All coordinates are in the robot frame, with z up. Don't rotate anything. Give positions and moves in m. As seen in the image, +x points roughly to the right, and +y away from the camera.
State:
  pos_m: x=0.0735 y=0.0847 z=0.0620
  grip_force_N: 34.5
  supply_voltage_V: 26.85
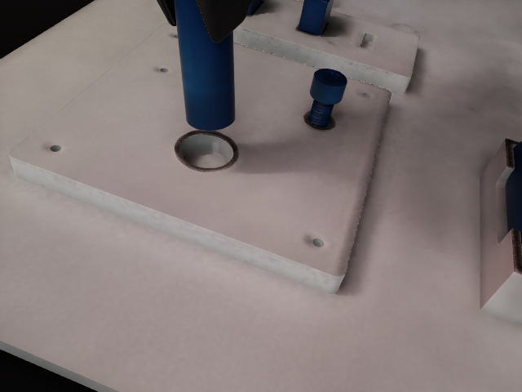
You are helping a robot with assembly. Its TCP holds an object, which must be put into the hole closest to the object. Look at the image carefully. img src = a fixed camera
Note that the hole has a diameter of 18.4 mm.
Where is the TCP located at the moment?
x=0.0735 y=0.0847 z=0.0620
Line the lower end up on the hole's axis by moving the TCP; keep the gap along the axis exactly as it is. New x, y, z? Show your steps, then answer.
Now at x=0.0735 y=0.0847 z=0.0620
Move by x=-0.0008 y=0.0030 z=0.0000
x: 0.0735 - 0.0008 = 0.0727
y: 0.0847 + 0.0030 = 0.0877
z: 0.0620 + 0.0000 = 0.0620
So: x=0.0727 y=0.0877 z=0.0620
